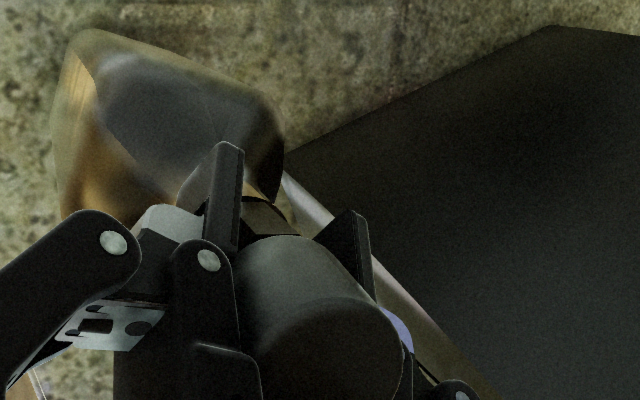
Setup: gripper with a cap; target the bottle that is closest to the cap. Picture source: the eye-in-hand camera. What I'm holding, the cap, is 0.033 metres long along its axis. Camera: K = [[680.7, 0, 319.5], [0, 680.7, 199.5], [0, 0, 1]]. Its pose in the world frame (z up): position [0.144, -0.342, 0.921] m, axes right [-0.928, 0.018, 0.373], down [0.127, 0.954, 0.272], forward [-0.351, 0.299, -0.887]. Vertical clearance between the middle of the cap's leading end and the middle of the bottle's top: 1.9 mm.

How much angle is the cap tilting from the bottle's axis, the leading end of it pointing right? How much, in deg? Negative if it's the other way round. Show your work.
Leading end at (277, 298)
30 mm back along its center line: (321, 372)
If it were straight, that would be at (330, 365)
The difference has a component of 9.0 px left
At about 5.27 px/mm, that's 9.0 / 5.27 = 1.7 mm
Its rear end leans asin(1.7 / 30) = 3° that way, so its leading end points right
So: 3
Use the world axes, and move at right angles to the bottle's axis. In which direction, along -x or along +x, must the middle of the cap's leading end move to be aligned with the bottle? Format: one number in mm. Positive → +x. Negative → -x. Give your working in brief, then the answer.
Move right ≈ -0.4 mm, along [-1.00, 0.02, 0.00]
Move toward the bottom of the picture ≈ -2.5 mm, along [0.02, 1.00, 0.00]
x: -0.4 × -1.0 + -2.5 × 0.02 = 0.4 mm
So: 0.4
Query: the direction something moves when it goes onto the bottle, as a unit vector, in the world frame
[0.00, 0.00, -1.00]
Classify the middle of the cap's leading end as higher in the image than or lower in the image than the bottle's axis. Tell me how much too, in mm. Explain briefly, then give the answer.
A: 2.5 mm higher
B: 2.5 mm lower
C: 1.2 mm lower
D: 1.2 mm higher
Leading end at (277, 298), bottle at (272, 285)
Gap along the axis ≈ 1.9 mm
Pushed straight on, it lands at (274, 295)
Its miss has a component of 10.2 px toward the bottom of the picture
Scale that way ≈ 4.16 px/mm
Offset = 10.2 / 4.16 = 2.5 mm
So: B
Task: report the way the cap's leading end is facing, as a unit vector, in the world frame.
[-0.06, -0.04, -1.00]
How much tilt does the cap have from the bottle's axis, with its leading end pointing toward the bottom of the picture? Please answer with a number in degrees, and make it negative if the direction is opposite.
-2
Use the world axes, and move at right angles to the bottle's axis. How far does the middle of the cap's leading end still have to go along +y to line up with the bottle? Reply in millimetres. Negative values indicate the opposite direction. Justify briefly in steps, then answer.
Move right ≈ -0.4 mm, along [-1.00, 0.02, 0.00]
Move toward the bottom of the picture ≈ -2.5 mm, along [0.02, 1.00, 0.00]
y: -0.4 × 0.02 + -2.5 × 1.0 = -2.5 mm
So: -2.5
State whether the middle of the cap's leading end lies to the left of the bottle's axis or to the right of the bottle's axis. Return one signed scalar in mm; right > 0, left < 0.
0.4
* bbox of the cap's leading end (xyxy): [207, 232, 343, 360]
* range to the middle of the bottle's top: 15.1 cm
